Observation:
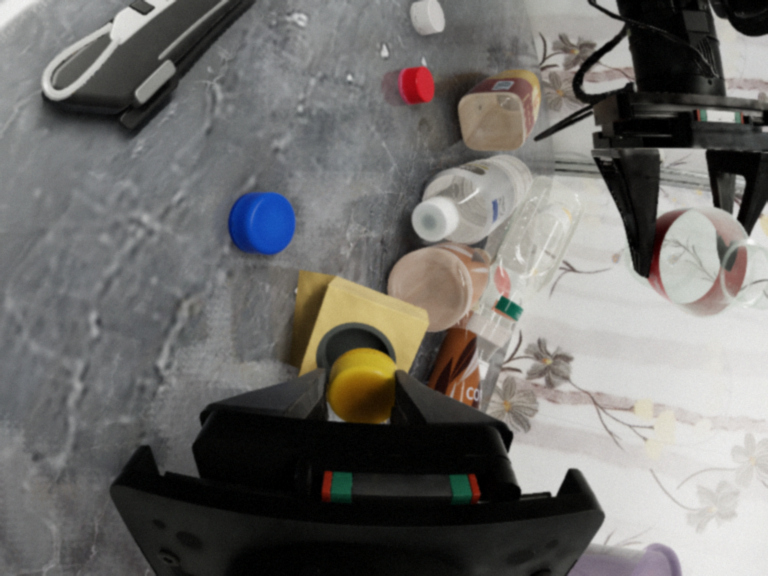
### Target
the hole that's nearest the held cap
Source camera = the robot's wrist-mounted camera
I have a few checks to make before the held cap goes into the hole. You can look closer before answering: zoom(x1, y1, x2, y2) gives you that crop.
zoom(290, 310, 440, 460)
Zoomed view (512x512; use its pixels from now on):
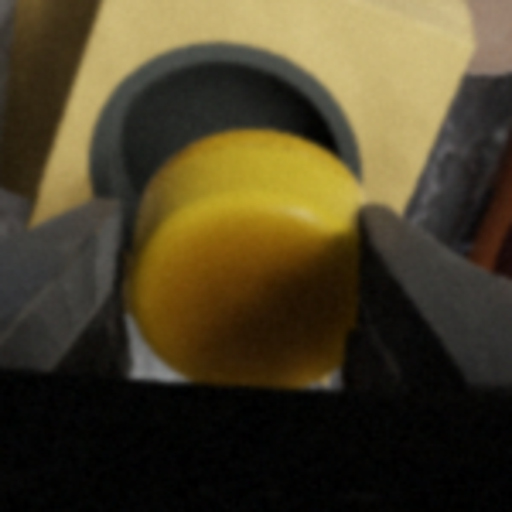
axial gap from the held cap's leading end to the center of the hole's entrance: 18 mm
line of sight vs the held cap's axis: 32°

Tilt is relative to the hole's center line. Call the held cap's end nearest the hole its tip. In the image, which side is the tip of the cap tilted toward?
Left

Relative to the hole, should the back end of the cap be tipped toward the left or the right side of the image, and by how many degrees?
Toward the left side, 6 degrees
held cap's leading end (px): [254, 232]
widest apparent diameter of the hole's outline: 236 px
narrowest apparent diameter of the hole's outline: 214 px

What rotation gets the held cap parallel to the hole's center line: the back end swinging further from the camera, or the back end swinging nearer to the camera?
nearer

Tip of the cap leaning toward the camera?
Yes
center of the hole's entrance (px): [223, 173]
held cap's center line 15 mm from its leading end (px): [252, 298]
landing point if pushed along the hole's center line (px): [266, 180]
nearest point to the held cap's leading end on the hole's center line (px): [207, 224]

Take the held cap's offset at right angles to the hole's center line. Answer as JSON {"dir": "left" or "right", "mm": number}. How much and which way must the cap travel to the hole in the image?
{"dir": "left", "mm": 6}

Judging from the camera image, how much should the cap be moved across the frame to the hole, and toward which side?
6 mm toward the left
